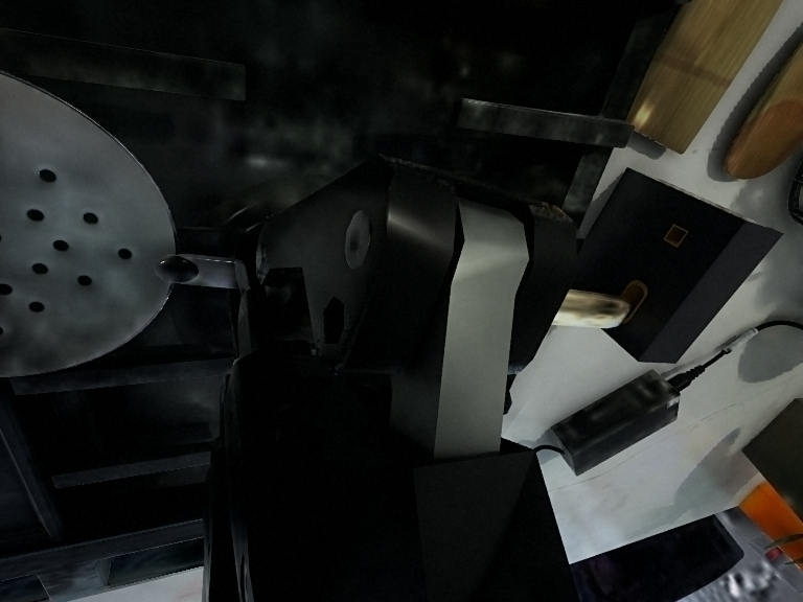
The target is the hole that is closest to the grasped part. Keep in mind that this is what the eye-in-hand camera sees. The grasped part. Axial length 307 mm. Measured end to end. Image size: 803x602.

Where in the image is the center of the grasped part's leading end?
[621, 313]
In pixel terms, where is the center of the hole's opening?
[628, 302]
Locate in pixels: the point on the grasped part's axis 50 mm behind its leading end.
[561, 306]
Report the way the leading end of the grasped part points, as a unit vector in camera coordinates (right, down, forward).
[0.86, 0.08, 0.51]
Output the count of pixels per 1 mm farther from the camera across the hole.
1.7
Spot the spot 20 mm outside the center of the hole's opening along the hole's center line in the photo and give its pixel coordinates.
[604, 298]
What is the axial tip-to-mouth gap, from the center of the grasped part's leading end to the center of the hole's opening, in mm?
1.0 mm
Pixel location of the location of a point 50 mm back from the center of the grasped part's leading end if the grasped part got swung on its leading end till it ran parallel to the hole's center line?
[557, 305]
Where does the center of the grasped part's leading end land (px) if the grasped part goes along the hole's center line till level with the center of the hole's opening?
[622, 313]
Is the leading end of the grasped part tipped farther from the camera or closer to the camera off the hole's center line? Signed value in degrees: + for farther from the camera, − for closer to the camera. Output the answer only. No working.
+3
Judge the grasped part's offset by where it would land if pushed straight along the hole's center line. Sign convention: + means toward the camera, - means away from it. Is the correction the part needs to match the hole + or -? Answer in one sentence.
The correction is +.
